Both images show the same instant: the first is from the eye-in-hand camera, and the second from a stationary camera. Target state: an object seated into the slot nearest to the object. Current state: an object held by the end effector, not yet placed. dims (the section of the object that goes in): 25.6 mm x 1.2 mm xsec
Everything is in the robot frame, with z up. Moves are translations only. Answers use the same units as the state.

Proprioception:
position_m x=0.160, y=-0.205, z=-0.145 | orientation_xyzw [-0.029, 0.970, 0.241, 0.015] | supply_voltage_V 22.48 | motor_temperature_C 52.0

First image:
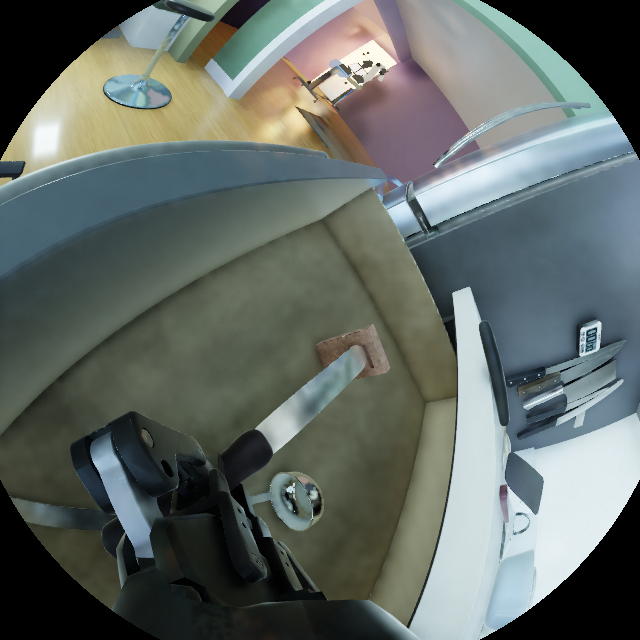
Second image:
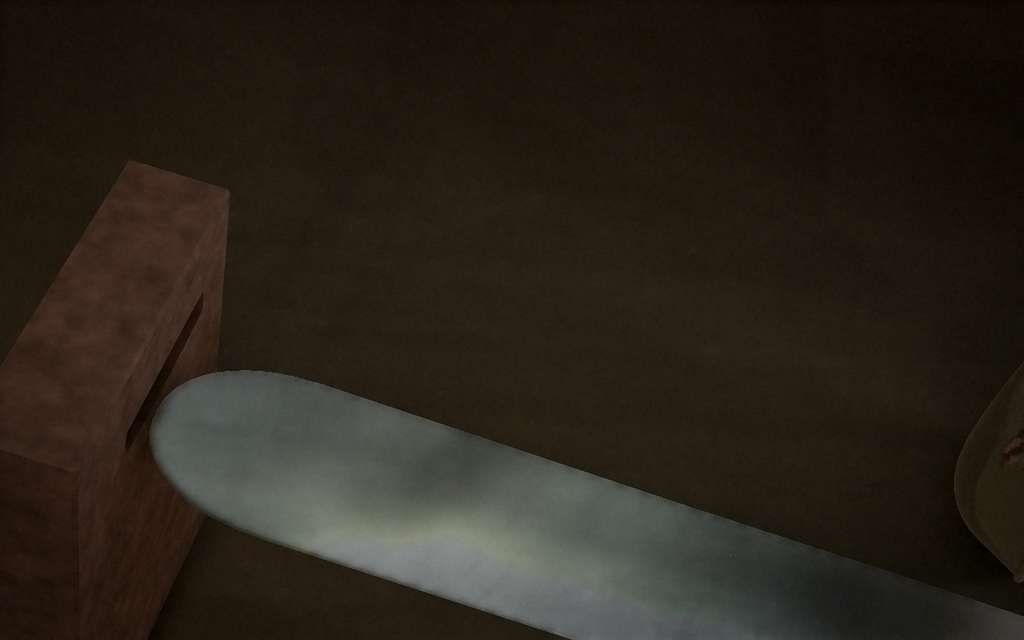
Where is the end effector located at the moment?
x=0.160, y=-0.205, z=-0.145
